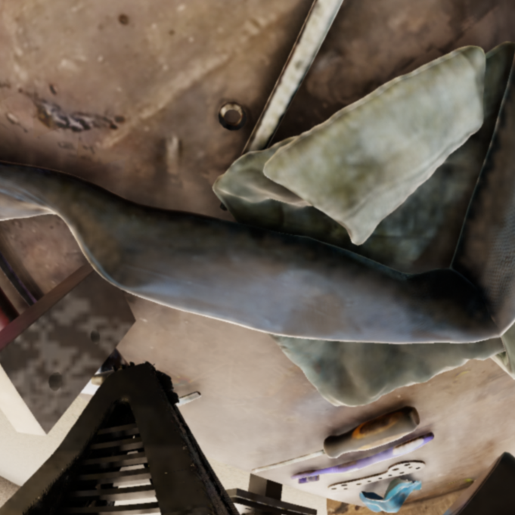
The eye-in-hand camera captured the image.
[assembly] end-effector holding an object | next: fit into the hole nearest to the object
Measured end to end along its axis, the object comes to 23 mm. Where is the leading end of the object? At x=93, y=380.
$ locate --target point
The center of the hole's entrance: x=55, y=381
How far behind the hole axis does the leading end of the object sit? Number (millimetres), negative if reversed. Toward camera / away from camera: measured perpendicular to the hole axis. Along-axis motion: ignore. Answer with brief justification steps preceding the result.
Leading end at x=93, y=380, hole at x=55, y=381
Gap along the axis ≈ 22.9 mm
Pushed straight in, it lands at x=49, y=381
Its miss has a component of 6.3 px toward the viewer
Scale that way ≈ 1.8 px/mm
Offset = 6.3 / 1.8 = 3.5 mm
Answer: -3.5
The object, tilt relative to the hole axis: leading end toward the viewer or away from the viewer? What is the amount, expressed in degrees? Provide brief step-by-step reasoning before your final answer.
If it were straight, the object would be seen about 50° from end-on
It's seen about 50° from end-on
Its tail end leans 50 - 50 = 0°
Answer: 0°
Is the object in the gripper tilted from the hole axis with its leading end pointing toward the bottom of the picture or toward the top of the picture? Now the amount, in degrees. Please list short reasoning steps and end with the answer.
Leading end at x=93, y=380
10 mm back along its center line: x=116, y=378
If it were straight, that would be at x=116, y=378
The difference has a component of 0.7 px toward the top of the picture
At about 2.9 px/mm, that's 0.7 / 2.9 = 0.2 mm
Its tail end leans asin(0.2 / 10) = 1° that way, so its leading end points toward the bottom of the picture
Answer: Down, 1°
